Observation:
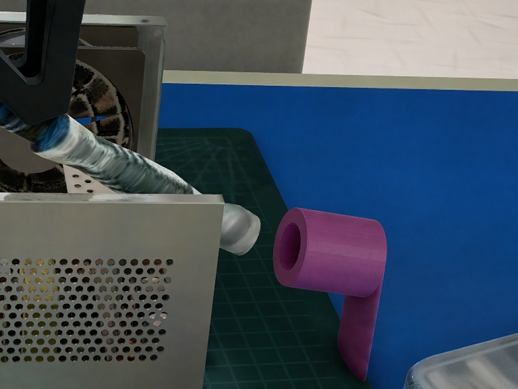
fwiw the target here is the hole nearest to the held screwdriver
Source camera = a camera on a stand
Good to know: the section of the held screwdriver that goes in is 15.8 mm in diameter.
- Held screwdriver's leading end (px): [248, 236]
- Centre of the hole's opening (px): [289, 246]
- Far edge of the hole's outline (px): [279, 245]
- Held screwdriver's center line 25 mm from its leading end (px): [190, 206]
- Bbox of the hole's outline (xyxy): [279, 222, 300, 270]
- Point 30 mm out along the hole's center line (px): [209, 234]
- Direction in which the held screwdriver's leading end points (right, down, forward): [0.78, 0.41, 0.48]
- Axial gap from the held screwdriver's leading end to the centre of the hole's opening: 14.7 mm
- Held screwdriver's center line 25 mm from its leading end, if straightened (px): [180, 226]
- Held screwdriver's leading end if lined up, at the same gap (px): [251, 241]
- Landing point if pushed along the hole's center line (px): [286, 242]
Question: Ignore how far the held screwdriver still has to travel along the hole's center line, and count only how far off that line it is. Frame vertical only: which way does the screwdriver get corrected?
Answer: Toward the bottom
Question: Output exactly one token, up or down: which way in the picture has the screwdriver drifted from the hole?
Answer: up
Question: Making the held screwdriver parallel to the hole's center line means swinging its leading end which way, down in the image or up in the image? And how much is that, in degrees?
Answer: 16 deg up
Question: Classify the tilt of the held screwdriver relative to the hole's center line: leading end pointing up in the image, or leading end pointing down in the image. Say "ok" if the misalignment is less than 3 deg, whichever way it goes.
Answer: Down
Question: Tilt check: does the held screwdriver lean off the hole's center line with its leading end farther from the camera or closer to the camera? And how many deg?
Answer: 7 deg farther
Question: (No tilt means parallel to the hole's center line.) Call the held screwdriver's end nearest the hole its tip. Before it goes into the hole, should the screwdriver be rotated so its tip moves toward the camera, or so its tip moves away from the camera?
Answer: It should be rotated so its tip moves toward the camera.
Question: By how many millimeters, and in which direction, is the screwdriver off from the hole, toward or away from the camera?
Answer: 3.0 mm away from the camera
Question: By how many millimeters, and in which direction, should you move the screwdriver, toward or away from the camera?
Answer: 3.0 mm toward the camera
